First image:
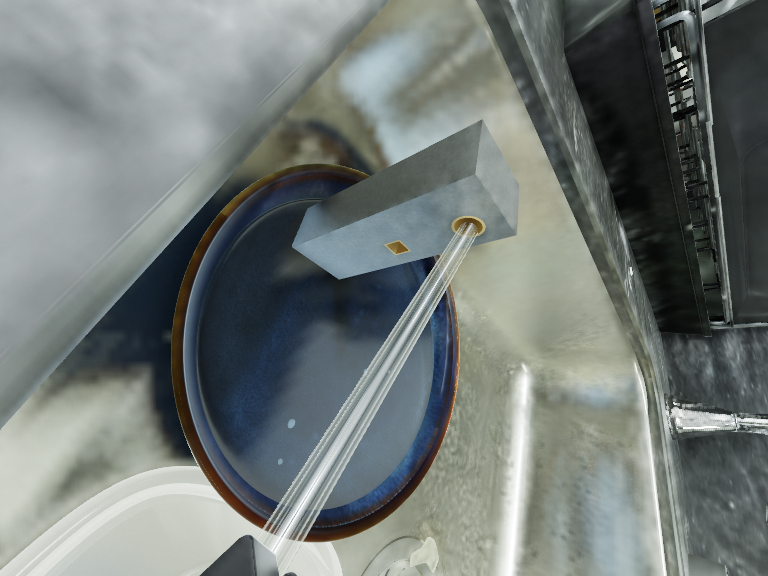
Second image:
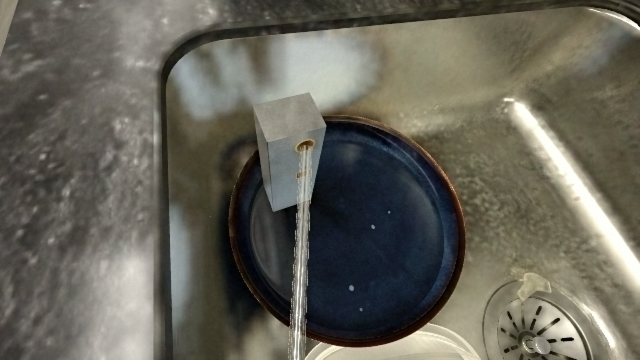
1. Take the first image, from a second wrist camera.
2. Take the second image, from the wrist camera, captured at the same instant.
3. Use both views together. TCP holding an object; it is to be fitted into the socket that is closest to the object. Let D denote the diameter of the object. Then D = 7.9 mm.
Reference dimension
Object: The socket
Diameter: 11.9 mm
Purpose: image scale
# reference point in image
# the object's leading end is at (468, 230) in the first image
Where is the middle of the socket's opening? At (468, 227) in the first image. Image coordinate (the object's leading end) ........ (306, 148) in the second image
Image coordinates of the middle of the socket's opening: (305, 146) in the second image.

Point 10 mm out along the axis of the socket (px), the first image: (465, 246)
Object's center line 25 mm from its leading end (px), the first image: (448, 263)
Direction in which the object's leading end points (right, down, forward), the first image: [0.47, -0.61, 0.64]
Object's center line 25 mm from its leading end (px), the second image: (304, 182)
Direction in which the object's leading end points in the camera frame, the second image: [0.02, -0.90, 0.44]
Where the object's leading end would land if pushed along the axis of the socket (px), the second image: (305, 145)
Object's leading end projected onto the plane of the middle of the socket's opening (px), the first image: (469, 226)
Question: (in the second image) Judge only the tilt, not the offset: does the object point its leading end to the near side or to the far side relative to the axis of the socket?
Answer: Far side
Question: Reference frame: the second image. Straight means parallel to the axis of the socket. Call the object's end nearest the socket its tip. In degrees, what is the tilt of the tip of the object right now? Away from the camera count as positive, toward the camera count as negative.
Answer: +6°
